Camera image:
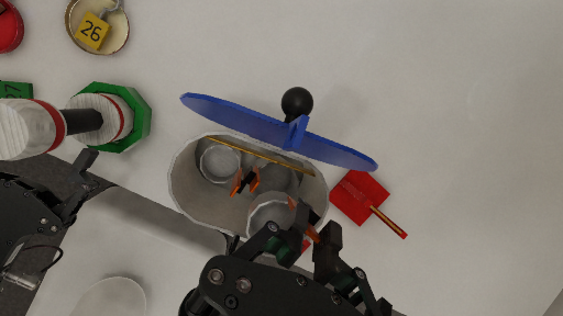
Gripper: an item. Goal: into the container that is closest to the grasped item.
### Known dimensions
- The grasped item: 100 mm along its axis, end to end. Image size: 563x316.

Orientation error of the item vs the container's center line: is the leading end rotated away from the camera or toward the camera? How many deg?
away, 7.4°
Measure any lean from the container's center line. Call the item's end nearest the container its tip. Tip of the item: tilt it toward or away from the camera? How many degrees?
Toward, 7.4°
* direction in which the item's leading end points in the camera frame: [-0.08, -0.08, 0.99]
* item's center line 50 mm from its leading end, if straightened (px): (279, 243)
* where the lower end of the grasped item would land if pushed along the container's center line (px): (267, 190)
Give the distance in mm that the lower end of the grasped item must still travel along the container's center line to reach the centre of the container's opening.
Hard to tell from this far: about 48 to 82 mm. A closer look would settle it.
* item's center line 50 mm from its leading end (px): (277, 235)
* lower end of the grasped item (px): (273, 216)
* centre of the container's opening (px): (274, 186)
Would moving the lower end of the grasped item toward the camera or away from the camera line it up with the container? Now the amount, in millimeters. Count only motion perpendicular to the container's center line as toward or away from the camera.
toward, 1.9 mm
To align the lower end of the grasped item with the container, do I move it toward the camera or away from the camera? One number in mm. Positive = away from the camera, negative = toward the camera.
-1.9
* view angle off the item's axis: 16.3°
